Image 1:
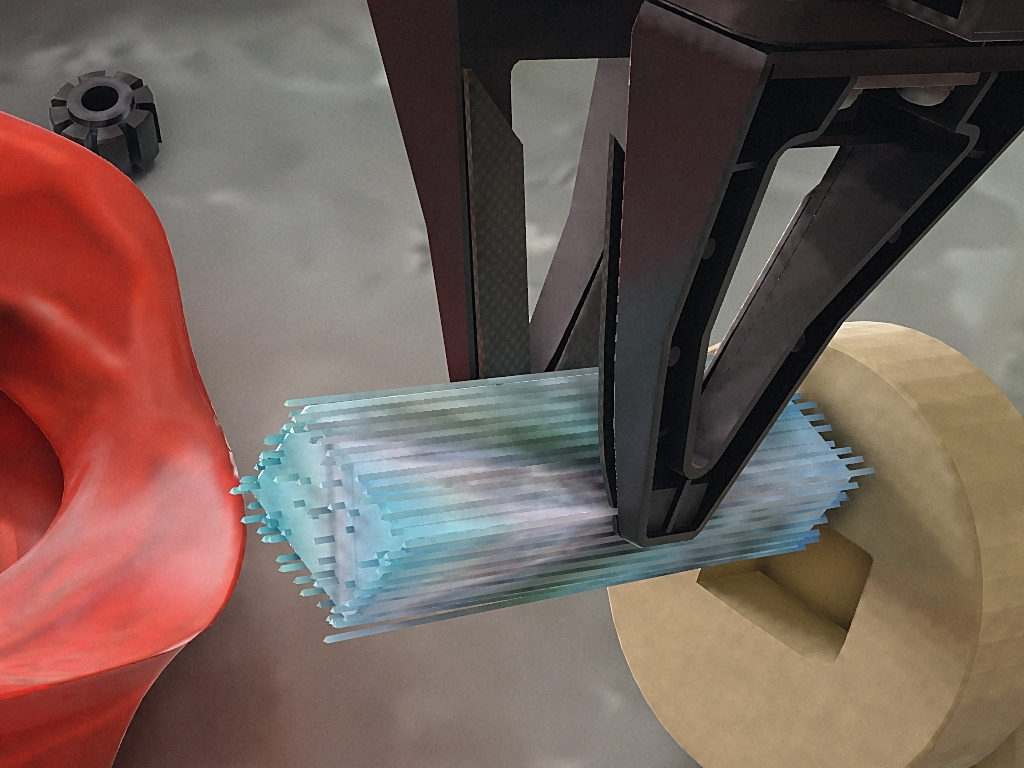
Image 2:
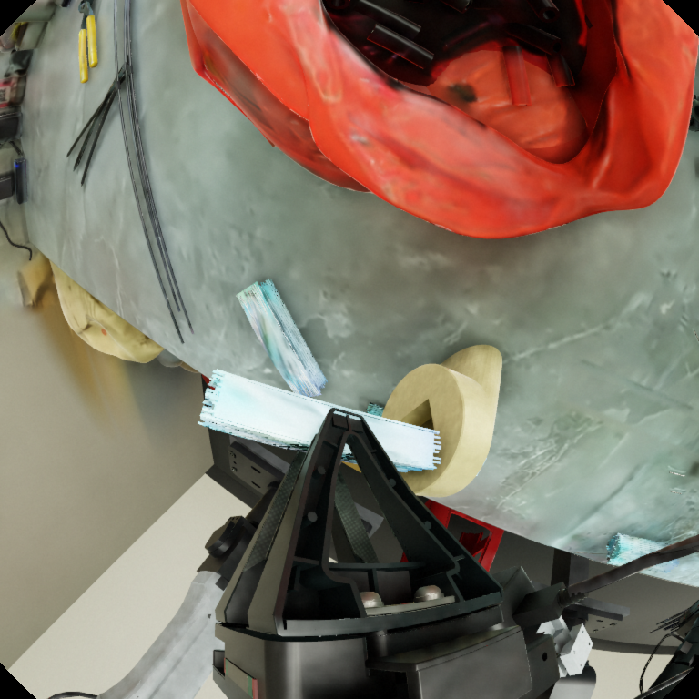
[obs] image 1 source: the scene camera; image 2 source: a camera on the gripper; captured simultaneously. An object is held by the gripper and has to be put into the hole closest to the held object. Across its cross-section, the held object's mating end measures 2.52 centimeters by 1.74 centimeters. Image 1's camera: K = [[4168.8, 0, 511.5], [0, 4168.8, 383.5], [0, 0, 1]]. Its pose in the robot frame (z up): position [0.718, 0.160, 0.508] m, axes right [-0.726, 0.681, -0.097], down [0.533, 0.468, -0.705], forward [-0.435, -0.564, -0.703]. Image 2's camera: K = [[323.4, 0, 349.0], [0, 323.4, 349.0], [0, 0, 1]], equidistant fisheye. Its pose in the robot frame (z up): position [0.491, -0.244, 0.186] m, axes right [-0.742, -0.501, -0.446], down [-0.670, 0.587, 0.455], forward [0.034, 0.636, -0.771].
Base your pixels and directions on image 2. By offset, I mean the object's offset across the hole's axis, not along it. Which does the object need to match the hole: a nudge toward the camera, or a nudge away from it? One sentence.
It needs a nudge away from the camera.
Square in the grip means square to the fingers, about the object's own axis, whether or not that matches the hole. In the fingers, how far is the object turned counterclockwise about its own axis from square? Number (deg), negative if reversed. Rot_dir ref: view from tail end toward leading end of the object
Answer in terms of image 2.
-23
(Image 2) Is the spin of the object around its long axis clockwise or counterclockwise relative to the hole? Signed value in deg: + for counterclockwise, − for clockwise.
-18
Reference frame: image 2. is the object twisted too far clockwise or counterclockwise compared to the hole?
clockwise
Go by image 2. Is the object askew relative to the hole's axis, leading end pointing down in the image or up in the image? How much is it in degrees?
up, 1 deg
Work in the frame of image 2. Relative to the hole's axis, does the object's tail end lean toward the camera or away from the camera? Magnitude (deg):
0 deg
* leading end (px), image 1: (792, 449)
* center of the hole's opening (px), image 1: (784, 570)
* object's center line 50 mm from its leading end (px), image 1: (562, 482)
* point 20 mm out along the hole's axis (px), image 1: (694, 586)
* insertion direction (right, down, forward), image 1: [0.67, -0.08, 0.74]
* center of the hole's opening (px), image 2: (414, 427)
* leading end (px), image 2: (422, 453)
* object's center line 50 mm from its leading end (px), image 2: (326, 433)
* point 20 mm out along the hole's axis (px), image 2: (381, 418)
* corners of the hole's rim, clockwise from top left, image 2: (396, 423), (428, 398), (435, 432), (399, 454)
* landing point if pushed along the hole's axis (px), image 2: (424, 454)
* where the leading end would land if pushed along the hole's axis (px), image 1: (798, 449)
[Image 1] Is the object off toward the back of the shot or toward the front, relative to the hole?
Toward the front
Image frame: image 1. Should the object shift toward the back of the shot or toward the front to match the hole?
Toward the back
